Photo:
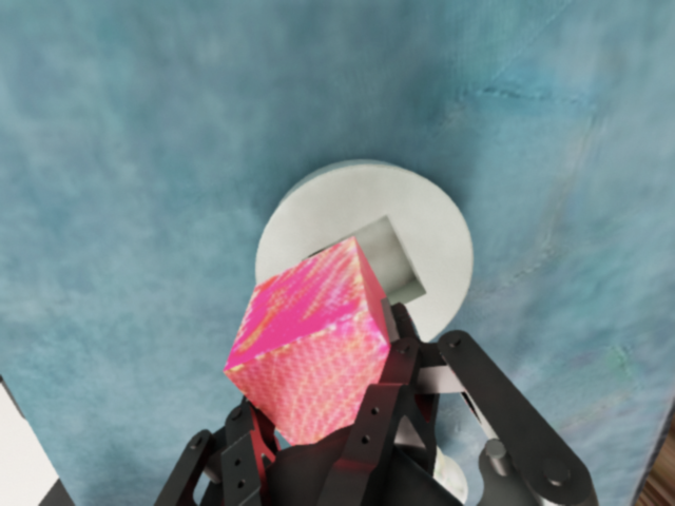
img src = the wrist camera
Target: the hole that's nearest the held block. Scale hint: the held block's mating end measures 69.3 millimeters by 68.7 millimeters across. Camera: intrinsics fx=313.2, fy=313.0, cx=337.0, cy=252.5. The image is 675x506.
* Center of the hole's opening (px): (366, 277)
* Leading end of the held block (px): (330, 303)
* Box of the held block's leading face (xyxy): [254, 234, 400, 358]
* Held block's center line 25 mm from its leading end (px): (330, 328)
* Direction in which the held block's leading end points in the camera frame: [-0.03, -0.43, 0.90]
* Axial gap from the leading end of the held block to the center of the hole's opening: 0.034 m
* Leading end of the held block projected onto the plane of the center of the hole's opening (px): (328, 279)
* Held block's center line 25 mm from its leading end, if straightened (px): (331, 325)
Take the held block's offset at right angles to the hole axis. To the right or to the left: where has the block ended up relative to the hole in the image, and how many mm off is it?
To the left, 27 mm
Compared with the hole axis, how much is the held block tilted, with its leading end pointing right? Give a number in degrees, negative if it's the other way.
2.0
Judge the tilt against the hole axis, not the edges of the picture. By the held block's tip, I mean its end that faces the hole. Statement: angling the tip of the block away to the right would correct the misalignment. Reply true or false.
false
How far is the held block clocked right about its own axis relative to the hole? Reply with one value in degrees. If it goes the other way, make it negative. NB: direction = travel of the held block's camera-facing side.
-0.1
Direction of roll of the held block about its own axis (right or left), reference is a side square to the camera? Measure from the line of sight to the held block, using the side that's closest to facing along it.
Left
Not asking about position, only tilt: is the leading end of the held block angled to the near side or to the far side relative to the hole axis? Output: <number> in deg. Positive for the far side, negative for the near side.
-4.4
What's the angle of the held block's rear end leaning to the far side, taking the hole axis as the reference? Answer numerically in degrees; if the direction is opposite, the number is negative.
4.4
